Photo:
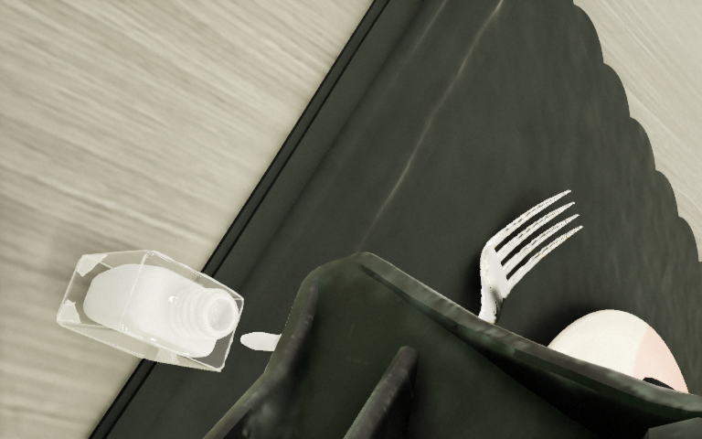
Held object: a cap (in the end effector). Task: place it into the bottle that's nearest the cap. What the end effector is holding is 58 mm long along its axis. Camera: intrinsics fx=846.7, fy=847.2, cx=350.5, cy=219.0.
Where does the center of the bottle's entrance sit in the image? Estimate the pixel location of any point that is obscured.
[221, 314]
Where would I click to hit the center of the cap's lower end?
[244, 339]
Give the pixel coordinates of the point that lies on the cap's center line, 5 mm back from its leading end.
[260, 341]
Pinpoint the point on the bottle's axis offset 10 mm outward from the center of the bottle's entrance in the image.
[249, 316]
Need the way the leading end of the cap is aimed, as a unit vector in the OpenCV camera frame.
[-0.71, 0.02, 0.70]
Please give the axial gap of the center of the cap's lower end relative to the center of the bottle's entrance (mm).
14.8 mm
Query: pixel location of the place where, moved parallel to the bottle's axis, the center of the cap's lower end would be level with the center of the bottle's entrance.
[202, 335]
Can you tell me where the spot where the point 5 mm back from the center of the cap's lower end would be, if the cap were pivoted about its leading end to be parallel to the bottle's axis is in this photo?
[260, 340]
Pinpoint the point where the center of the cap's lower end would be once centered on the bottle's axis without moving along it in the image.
[264, 317]
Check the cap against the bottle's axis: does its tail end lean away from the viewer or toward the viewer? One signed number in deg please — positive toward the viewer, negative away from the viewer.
+0.9
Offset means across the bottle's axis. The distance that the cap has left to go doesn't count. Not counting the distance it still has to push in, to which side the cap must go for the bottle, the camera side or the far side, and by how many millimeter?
To the far side, 4.8 mm.
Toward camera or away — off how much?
4.8 mm toward the camera.
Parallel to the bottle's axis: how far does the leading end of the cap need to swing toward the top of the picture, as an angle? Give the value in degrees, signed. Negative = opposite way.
-1.5
